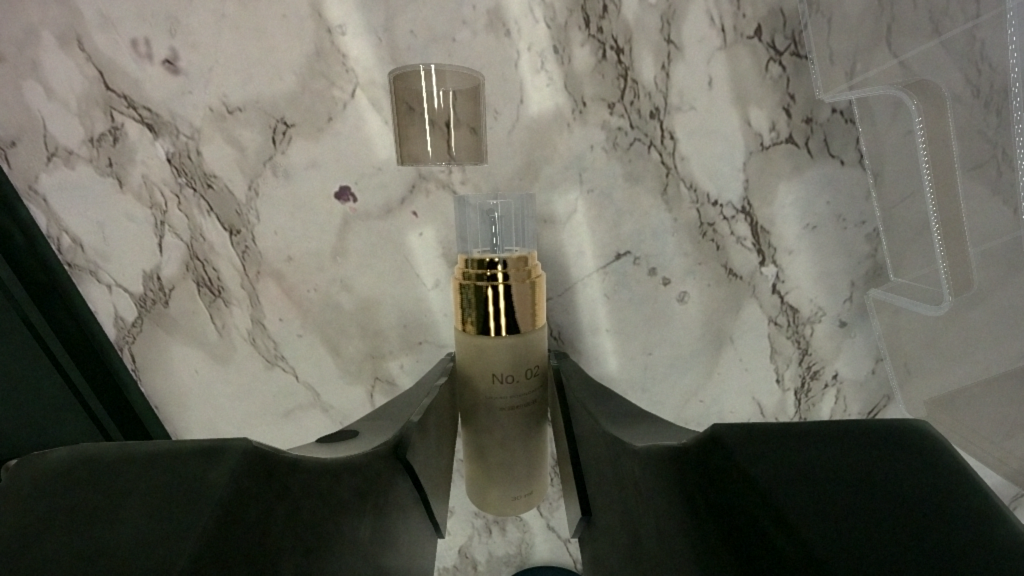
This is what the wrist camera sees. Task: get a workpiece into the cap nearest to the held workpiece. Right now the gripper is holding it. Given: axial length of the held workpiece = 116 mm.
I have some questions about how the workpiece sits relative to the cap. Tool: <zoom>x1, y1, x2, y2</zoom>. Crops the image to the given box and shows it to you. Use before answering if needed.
<zoom>330, 100, 730, 500</zoom>
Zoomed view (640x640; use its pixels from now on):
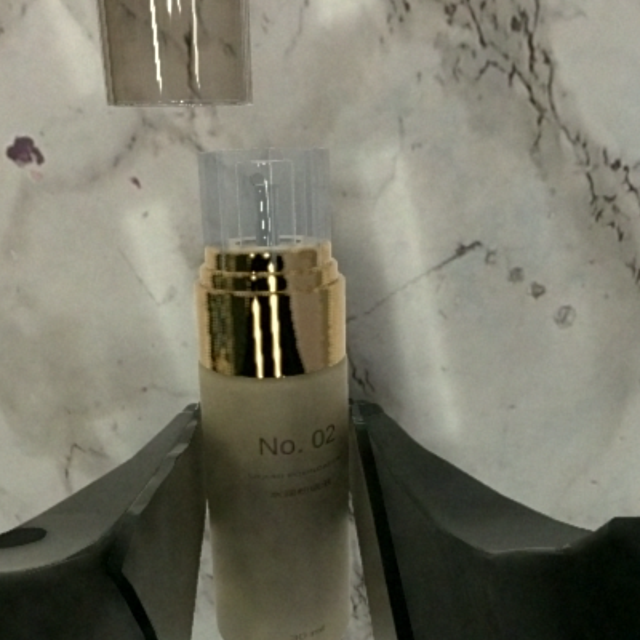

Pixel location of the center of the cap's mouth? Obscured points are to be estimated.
(181, 105)

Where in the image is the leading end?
(263, 149)

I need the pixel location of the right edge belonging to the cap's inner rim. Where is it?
(248, 104)

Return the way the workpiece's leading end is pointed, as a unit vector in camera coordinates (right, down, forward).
[-0.03, -0.97, -0.22]

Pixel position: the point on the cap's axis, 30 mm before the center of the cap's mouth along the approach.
(190, 234)

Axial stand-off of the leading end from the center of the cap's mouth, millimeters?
9.5 mm

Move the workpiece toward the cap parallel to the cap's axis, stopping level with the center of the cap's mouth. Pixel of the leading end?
(262, 102)

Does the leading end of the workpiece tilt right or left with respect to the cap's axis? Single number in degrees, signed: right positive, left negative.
0

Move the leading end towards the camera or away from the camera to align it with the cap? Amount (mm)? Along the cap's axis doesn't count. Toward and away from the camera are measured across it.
Hard to tell from this view: somewhere between 1.0 mm away and 24.0 mm away. I'd look again from closer, or from another side.

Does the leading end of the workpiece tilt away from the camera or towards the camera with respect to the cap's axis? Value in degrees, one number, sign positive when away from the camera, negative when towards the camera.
+5

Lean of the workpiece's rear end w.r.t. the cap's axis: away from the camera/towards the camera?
towards
